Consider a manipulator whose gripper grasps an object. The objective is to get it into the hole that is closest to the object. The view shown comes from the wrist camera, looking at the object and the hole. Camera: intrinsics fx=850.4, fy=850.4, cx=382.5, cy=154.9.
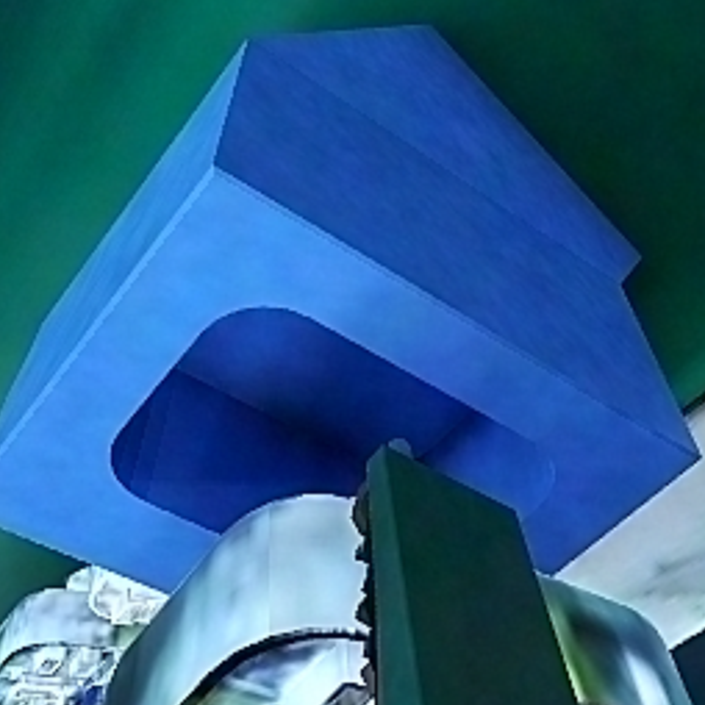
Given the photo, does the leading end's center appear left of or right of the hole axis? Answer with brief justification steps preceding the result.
Leading end at (369, 472), hole at (337, 472)
Gap along the axis ≈ 0.9 mm
Pushed straight in, it lands at (369, 469)
Its miss has a component of 32.7 px right
Scale that way ≈ 4.97 px/mm
Offset = 32.7 / 4.97 = 6.6 mm
Answer: Right

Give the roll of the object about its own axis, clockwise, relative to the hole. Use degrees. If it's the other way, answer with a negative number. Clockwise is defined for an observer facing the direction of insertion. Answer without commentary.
-2

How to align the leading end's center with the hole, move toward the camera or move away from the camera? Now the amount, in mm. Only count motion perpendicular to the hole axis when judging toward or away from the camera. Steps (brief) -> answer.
Leading end at (369, 472), hole at (337, 472)
Gap along the axis ≈ 0.9 mm
Pushed straight in, it lands at (369, 469)
Its miss has a component of 1.5 px toward the camera
Scale that way ≈ 3.5 px/mm
Offset = 1.5 / 3.5 = 0.4 mm
Answer: 0.4 mm away

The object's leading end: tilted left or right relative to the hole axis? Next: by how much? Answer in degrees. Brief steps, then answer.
Leading end at (369, 472)
10 mm back along its center line: (375, 514)
If it were straight, that would be at (371, 515)
The difference has a component of 4.2 px right
At about 5.25 px/mm, that's 4.2 / 5.25 = 0.8 mm
Its back end leans asin(0.8 / 10) = 5° that way, so its leading end points left
Answer: 5° left

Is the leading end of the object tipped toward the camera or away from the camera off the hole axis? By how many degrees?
1° away
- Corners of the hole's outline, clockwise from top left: (244, 281), (583, 469), (407, 617), (83, 474)
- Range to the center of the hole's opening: 18.3 cm
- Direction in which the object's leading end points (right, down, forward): [-0.12, -0.46, 0.88]
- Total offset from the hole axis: 6.6 mm
